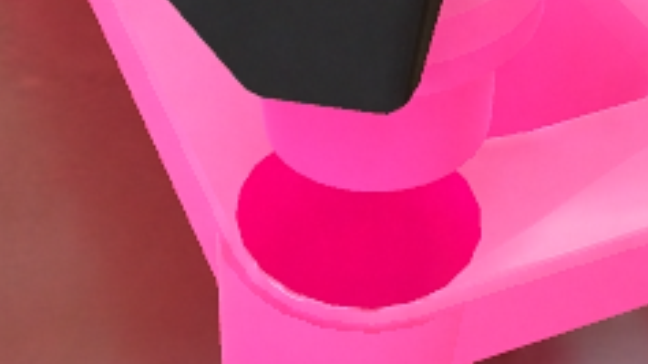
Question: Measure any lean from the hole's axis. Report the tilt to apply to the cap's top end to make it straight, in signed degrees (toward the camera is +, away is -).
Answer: +2°

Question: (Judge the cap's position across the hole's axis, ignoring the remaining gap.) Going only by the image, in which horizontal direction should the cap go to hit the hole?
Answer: Leftward

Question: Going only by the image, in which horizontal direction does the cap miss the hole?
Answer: Rightward

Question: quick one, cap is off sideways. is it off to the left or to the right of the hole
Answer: to the right

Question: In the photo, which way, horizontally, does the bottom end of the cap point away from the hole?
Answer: Right

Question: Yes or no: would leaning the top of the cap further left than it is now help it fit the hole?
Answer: no

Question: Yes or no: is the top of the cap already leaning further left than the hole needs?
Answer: yes

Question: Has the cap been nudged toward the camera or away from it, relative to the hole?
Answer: Away from it

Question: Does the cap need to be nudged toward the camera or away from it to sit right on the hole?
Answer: Toward it

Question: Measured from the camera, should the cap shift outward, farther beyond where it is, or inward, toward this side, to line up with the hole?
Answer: Inward
